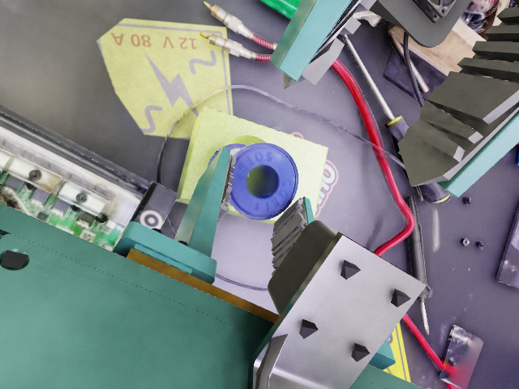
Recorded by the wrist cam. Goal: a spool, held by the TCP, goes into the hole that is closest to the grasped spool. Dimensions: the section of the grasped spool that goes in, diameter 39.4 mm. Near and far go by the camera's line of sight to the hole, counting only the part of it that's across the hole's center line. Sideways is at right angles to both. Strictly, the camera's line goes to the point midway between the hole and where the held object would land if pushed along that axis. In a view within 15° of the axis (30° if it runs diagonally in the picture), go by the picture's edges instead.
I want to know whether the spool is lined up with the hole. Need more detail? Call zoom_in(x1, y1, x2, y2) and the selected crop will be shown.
zoom_in(140, 100, 310, 270)
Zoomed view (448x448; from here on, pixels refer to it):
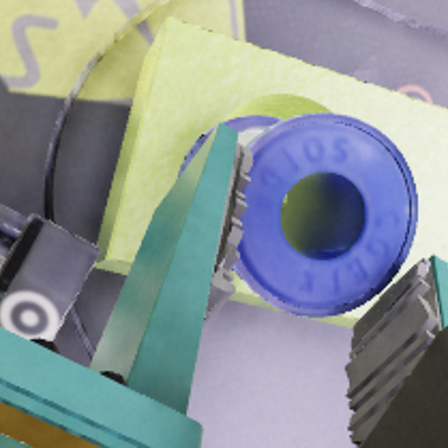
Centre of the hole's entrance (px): (287, 172)
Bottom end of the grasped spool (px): (254, 193)
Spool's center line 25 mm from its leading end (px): (282, 204)
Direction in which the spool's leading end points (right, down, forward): [-0.31, -0.15, 0.94]
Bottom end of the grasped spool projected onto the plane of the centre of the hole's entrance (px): (246, 197)
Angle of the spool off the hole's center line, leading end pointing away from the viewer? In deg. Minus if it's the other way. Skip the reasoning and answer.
6
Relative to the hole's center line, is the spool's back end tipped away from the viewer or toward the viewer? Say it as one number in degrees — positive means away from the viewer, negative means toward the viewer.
-6
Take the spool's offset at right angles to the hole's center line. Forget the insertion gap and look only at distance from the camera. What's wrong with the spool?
Too close to the camera.
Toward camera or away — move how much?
13 mm away from the camera.
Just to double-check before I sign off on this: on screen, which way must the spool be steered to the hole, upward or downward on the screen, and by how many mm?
Upward, 1 mm
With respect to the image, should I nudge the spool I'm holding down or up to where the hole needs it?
up
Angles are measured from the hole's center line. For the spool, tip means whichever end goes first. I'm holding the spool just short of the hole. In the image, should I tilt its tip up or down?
Down
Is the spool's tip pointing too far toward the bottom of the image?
No
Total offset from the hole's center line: 13 mm
